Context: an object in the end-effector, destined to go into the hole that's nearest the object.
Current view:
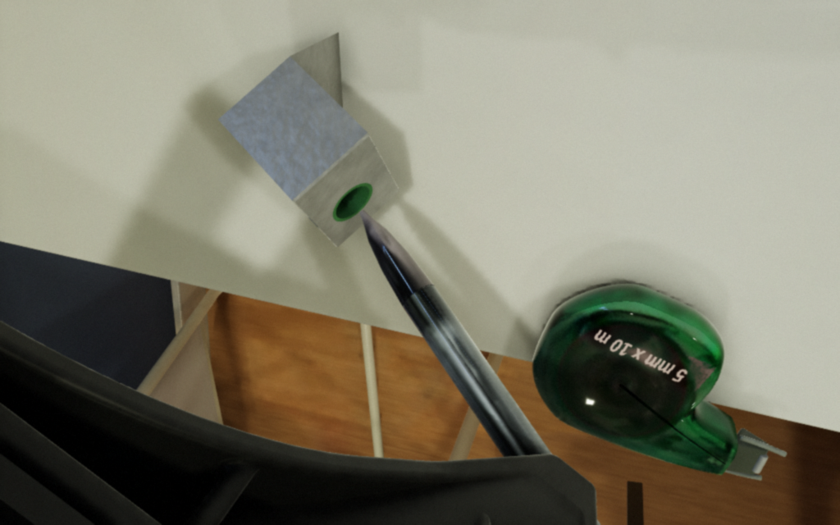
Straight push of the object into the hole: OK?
No. Swing the object's rear end 8° to the right, pivoting on its leading end. Move the object 3.8 mm further from the camera. Then push it straight in.
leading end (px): (361, 211)
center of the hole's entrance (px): (352, 202)
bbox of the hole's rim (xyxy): [336, 186, 369, 218]
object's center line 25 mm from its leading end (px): (416, 291)
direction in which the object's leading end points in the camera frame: [-0.54, -0.77, 0.34]
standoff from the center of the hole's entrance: 5.4 mm
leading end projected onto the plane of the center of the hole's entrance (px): (348, 197)
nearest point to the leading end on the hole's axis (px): (366, 216)
